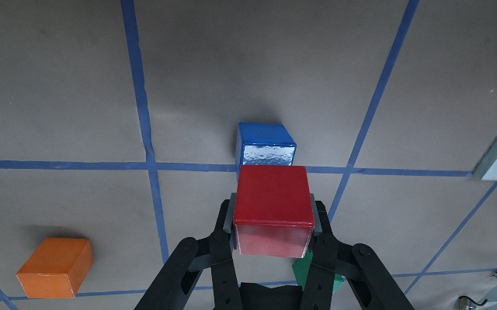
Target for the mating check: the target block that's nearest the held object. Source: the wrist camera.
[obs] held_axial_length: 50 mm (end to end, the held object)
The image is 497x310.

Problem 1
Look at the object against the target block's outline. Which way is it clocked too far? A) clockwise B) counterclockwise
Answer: B
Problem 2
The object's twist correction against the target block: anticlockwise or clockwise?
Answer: The twist correction is clockwise.
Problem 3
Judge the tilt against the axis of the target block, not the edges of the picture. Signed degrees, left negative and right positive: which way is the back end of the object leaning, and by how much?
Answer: -14°
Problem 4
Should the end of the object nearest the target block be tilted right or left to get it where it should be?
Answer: left
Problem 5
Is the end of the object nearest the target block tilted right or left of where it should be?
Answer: right
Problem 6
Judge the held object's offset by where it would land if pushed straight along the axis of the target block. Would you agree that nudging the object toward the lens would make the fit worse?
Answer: No
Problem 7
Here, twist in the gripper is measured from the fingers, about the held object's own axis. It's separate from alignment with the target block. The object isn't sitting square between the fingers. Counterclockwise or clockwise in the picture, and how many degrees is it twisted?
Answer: Clockwise, 3°
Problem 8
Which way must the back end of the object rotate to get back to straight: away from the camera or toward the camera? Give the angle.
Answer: Toward the camera, 10°
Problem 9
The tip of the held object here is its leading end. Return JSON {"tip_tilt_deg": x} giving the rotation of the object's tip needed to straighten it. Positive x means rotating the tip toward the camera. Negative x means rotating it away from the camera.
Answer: {"tip_tilt_deg": -10}
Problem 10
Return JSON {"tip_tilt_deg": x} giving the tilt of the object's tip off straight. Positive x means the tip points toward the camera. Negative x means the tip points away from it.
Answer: {"tip_tilt_deg": 10}
